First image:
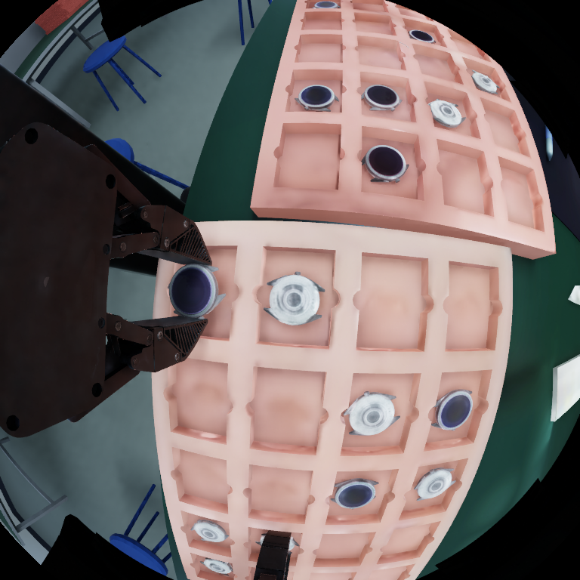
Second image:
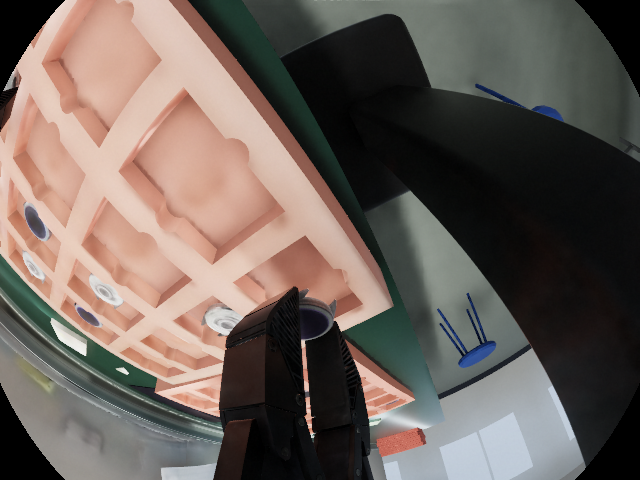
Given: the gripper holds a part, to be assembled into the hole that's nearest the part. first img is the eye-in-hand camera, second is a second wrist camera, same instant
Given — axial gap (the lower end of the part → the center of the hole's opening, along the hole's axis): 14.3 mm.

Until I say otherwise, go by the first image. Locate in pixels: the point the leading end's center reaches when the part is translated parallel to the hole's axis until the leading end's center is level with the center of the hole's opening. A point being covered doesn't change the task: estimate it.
(203, 292)
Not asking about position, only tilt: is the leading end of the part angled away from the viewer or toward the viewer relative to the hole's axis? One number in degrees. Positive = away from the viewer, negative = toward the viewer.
0
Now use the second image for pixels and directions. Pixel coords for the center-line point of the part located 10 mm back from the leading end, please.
(301, 325)
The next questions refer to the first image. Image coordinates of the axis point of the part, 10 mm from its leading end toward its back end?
(190, 290)
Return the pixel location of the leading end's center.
(196, 291)
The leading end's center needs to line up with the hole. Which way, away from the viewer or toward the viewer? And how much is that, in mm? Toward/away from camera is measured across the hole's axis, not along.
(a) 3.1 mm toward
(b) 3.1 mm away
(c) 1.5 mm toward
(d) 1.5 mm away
b
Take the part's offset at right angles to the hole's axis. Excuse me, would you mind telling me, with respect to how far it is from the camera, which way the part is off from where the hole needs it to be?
Too near the camera
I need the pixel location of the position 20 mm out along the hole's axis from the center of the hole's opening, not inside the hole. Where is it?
(189, 290)
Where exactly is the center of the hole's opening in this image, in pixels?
(200, 291)
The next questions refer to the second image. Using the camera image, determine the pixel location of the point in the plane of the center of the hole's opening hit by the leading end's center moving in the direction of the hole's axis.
(299, 296)
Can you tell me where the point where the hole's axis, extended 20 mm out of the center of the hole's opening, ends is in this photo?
(304, 318)
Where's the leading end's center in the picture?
(300, 313)
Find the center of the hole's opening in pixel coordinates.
(302, 295)
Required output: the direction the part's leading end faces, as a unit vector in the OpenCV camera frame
[-0.11, -0.58, 0.81]
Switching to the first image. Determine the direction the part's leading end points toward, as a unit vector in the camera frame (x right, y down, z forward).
[0.10, 0.04, 0.99]
